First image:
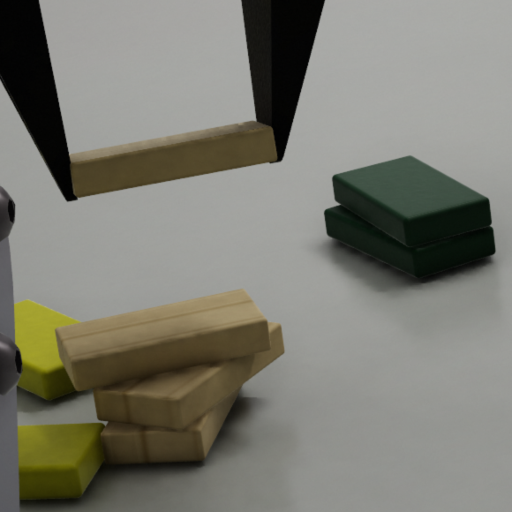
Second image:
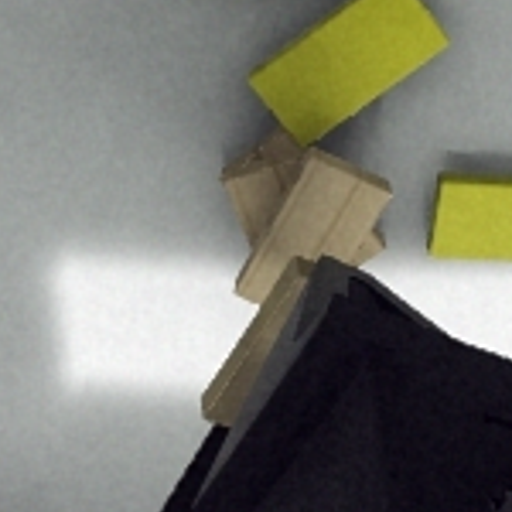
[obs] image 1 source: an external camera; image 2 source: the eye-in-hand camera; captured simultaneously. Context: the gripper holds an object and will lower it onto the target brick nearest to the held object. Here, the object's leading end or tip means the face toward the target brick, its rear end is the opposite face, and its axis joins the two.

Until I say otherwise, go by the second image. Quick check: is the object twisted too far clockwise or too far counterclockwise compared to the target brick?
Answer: clockwise
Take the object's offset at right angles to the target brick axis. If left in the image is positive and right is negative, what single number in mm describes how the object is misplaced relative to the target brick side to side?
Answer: +4.0 mm
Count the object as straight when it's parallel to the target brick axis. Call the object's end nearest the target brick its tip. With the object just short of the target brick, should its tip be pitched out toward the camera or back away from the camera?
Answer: Back away from the camera
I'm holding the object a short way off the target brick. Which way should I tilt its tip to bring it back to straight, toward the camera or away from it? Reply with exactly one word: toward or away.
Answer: away
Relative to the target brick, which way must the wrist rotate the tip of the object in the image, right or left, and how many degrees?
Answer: Right, 10 degrees
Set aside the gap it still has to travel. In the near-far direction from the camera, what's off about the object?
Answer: It's too far from the camera.
